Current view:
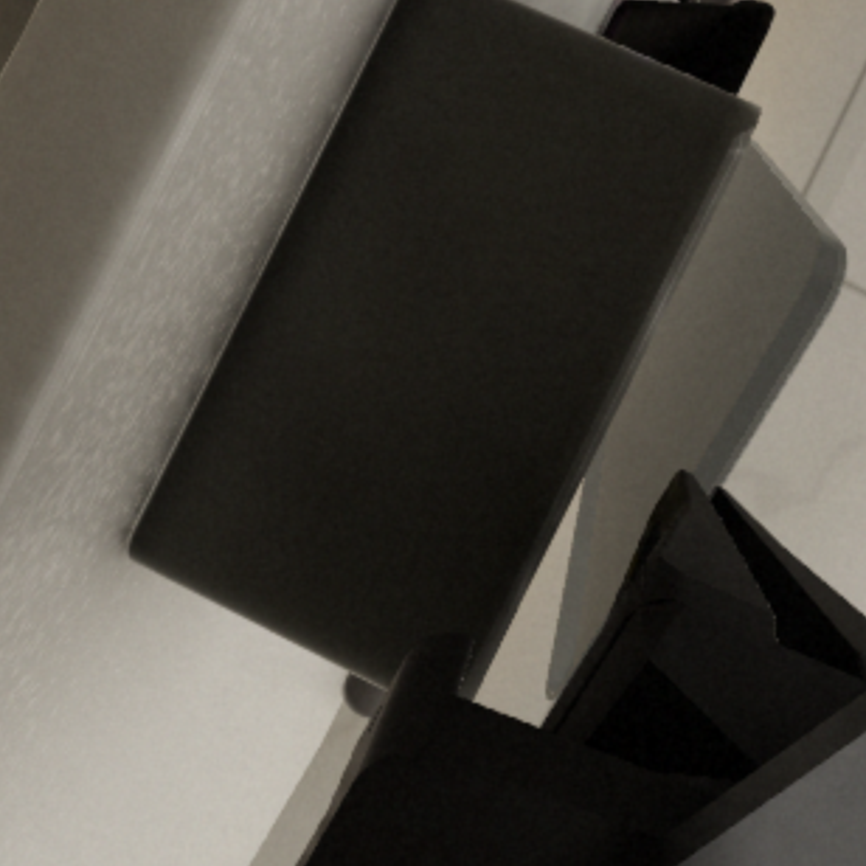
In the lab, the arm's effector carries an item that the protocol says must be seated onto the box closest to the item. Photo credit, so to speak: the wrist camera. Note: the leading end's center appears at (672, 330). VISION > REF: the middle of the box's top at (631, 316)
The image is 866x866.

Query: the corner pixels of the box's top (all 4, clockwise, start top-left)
(708, 134), (770, 99), (442, 762), (574, 405)

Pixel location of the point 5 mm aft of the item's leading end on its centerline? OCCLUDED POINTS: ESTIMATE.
(683, 336)

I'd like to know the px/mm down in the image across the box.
3.1

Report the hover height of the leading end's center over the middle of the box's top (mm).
17.9 mm

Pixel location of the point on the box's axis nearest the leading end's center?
(680, 339)

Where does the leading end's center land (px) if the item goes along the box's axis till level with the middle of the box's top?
(628, 310)

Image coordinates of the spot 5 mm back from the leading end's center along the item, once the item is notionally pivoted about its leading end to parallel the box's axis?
(684, 336)

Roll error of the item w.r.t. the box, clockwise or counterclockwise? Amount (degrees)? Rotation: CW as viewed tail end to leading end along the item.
counterclockwise, 9 degrees

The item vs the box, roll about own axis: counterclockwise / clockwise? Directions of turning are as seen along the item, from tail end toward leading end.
counterclockwise

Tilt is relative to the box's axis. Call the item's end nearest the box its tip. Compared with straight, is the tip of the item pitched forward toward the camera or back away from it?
The tip is pitched forward toward the camera.

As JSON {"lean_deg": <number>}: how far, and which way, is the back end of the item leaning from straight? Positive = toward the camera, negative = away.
{"lean_deg": -5}
